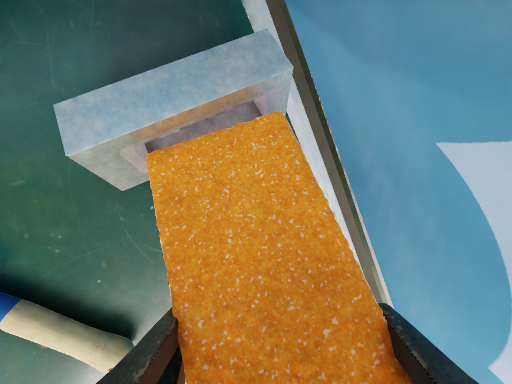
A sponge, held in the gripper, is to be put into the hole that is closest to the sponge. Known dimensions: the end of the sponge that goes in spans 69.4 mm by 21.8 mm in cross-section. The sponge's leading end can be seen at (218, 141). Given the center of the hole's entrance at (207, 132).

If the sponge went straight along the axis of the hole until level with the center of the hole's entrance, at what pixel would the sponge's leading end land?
(212, 128)
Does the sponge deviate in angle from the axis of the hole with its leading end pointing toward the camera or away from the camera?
Away
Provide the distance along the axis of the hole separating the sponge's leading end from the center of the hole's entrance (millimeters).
9.2 mm
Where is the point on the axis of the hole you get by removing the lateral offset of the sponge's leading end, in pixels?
(214, 146)
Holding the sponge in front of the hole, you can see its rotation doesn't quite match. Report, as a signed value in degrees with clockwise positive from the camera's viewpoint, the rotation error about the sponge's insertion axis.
-1.8 degrees
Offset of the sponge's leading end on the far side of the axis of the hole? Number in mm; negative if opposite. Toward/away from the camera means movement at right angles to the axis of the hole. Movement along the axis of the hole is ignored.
-2.2
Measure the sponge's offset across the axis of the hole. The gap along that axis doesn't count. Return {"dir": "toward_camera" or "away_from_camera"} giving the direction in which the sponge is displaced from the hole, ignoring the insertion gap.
{"dir": "toward_camera"}
